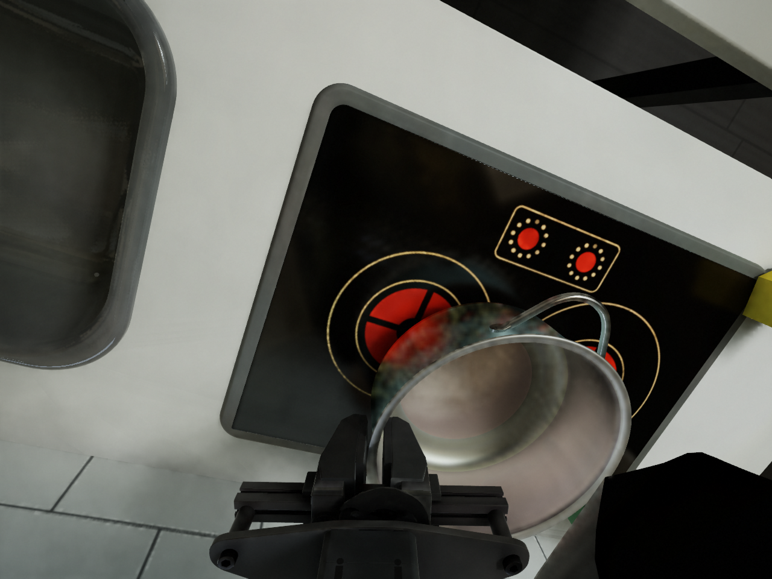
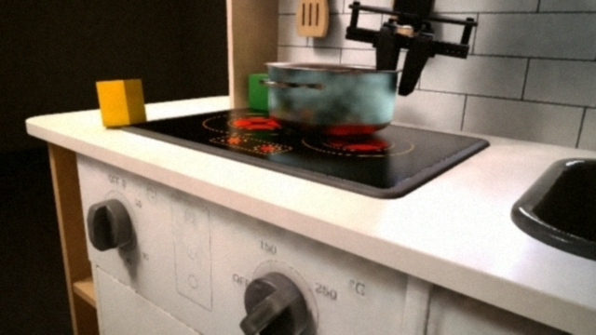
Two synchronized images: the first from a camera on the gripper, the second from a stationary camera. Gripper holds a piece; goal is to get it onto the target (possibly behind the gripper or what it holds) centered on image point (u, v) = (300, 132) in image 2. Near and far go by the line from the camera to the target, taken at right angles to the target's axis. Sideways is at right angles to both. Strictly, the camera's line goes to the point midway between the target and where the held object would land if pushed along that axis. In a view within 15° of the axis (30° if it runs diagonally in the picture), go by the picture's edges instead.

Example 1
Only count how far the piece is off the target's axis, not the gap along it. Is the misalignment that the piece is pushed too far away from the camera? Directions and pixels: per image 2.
Yes
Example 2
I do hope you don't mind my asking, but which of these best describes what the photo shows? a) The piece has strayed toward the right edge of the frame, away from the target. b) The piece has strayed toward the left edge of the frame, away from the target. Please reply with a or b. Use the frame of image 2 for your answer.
a
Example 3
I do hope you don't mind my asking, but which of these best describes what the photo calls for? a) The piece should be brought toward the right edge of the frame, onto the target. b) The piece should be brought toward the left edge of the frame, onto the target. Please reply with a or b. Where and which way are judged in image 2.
b
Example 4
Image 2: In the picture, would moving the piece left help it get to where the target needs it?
Yes
